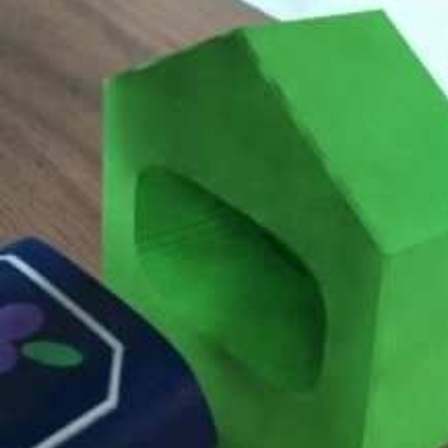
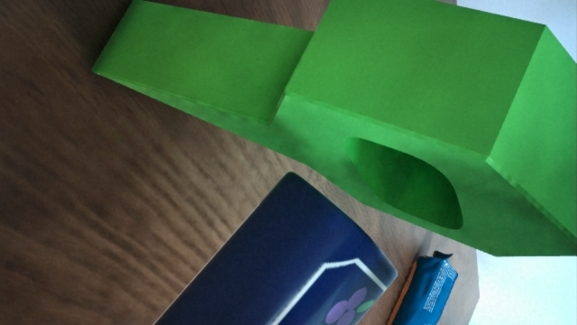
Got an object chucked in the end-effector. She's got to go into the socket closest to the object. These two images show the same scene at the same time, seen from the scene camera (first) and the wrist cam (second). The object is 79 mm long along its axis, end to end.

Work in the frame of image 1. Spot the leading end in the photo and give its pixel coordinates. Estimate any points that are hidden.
(120, 337)
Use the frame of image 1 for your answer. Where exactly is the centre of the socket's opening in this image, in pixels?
(222, 275)
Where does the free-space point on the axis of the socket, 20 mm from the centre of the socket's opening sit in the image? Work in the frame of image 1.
(65, 329)
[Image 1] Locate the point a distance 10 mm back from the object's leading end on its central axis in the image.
(40, 386)
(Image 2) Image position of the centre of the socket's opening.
(406, 188)
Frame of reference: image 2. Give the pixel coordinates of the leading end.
(349, 225)
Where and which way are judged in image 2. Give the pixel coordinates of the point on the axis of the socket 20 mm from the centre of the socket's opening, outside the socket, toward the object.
(363, 281)
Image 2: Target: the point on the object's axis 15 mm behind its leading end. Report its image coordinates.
(297, 285)
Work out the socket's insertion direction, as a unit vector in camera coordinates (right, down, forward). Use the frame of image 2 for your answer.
[0.44, -0.87, 0.20]
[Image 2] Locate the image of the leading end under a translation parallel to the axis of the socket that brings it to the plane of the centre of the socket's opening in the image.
(374, 172)
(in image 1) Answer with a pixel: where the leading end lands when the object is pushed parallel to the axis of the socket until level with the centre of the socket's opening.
(206, 305)
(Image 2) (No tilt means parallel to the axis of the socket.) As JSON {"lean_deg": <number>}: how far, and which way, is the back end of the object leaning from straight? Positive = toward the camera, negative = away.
{"lean_deg": -5}
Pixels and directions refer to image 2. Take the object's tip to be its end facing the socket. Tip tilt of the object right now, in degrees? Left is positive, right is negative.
-15°
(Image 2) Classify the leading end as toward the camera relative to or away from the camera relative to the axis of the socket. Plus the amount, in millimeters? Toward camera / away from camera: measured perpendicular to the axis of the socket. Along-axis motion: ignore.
1 mm toward
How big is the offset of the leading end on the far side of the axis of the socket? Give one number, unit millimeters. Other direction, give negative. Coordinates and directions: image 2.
-1
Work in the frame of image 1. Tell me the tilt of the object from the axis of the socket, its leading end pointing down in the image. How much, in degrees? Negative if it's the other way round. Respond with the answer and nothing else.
-13
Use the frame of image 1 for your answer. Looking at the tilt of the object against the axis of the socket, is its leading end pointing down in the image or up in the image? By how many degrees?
13° up
